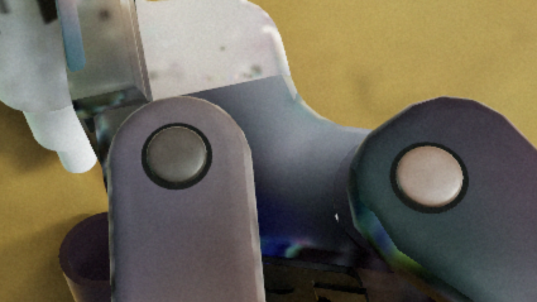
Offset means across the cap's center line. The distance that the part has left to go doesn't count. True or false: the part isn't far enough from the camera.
False
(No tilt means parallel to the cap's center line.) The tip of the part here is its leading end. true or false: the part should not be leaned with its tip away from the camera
true
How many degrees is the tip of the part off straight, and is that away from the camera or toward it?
9°, away from the camera
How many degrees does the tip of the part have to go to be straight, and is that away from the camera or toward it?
9°, toward the camera
